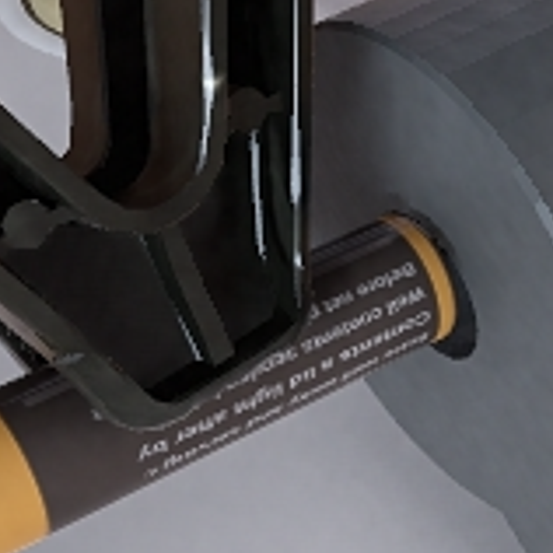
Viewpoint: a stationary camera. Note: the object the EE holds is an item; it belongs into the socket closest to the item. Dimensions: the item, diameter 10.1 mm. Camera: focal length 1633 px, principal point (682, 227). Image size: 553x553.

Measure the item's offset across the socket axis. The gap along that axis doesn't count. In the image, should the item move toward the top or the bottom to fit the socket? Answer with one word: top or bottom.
bottom

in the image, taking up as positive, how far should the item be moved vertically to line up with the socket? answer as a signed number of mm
-1.0 mm

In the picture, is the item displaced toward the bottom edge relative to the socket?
No

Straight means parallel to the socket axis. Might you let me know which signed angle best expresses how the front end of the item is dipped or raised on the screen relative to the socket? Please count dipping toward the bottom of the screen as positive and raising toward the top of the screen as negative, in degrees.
+3.4°

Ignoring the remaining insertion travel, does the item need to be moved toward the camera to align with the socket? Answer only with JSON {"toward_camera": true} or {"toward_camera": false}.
{"toward_camera": false}

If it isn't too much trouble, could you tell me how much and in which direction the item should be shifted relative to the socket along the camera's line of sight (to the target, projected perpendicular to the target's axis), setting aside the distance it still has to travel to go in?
3.4 mm away from the camera

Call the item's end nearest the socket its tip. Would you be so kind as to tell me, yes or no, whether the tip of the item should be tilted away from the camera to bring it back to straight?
No

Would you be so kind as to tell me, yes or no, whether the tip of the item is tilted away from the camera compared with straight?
Yes

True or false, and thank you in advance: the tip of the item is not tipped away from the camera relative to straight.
False
